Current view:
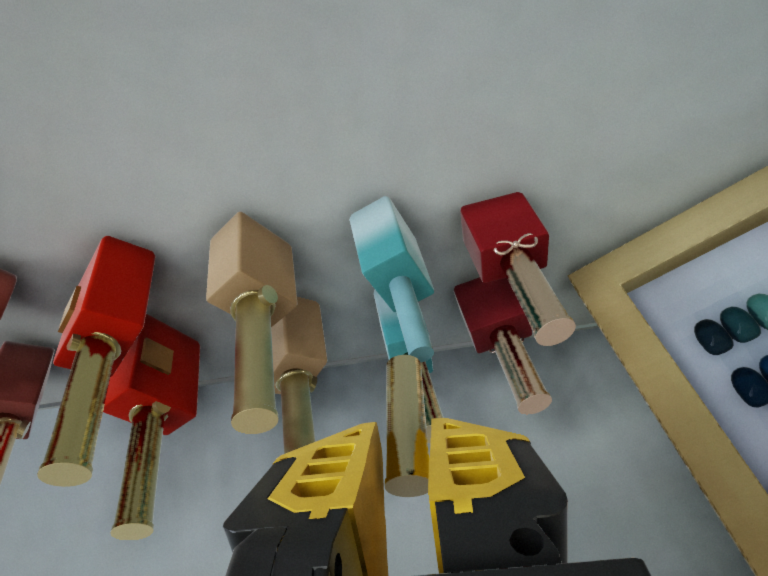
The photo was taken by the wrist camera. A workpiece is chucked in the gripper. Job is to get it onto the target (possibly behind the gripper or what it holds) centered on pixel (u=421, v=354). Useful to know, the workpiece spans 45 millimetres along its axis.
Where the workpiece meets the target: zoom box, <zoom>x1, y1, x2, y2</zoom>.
<zoom>330, 320, 480, 470</zoom>
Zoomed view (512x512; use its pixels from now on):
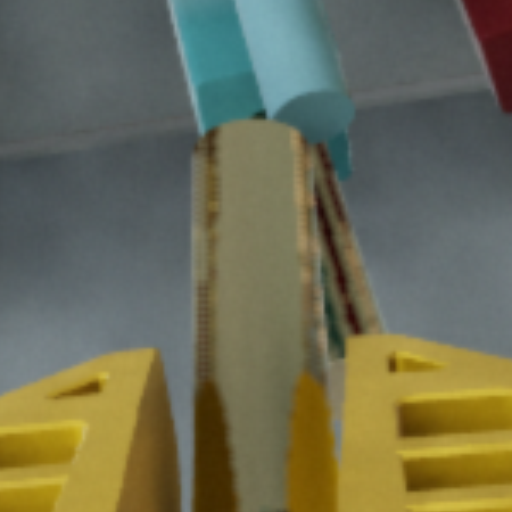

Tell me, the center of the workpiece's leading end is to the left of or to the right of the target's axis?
Left

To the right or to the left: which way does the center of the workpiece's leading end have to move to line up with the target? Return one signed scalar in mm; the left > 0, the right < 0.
-7.3

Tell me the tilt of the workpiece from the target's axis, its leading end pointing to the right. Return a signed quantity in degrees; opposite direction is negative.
10

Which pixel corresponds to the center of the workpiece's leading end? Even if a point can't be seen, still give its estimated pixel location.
(251, 155)

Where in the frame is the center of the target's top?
(312, 118)

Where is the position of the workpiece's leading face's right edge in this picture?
(310, 147)

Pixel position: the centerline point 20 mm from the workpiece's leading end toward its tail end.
(258, 321)

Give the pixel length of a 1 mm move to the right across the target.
9.3

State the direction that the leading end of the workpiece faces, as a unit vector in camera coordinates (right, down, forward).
[-0.01, -0.71, 0.71]

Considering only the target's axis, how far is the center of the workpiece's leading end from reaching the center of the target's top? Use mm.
3.1 mm

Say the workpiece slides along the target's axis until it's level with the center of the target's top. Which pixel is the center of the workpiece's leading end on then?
(245, 131)

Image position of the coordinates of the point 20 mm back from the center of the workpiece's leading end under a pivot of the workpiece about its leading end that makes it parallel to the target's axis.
(295, 318)
